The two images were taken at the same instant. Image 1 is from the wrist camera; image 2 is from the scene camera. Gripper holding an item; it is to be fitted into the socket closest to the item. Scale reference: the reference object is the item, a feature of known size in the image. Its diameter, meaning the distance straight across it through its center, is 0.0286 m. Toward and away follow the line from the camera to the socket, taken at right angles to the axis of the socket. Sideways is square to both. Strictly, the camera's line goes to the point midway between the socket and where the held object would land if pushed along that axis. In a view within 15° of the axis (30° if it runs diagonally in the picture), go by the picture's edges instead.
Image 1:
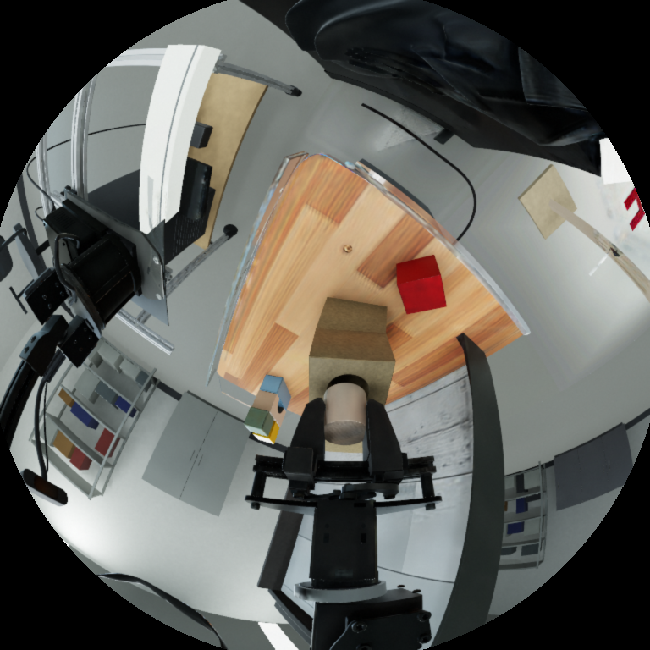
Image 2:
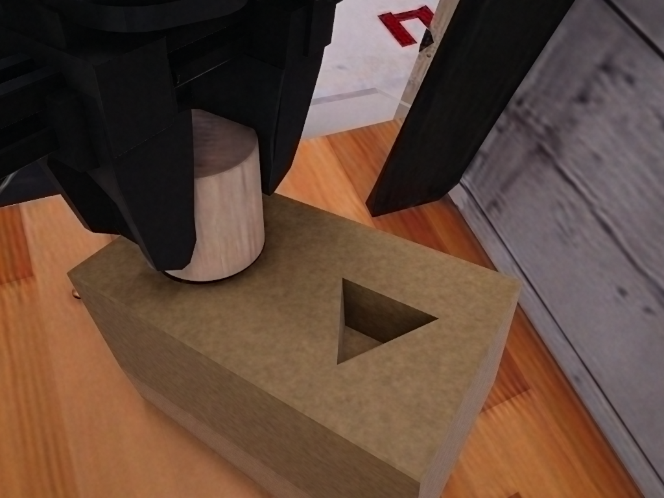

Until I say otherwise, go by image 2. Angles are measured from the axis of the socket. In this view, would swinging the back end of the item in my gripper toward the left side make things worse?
No
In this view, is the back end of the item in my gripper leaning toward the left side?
No
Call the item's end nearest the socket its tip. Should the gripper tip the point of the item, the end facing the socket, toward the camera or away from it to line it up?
Toward the camera
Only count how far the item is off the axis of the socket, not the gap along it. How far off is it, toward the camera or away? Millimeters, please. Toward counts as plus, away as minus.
+2.9 mm
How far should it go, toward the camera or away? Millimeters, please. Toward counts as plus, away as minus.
-2.9 mm
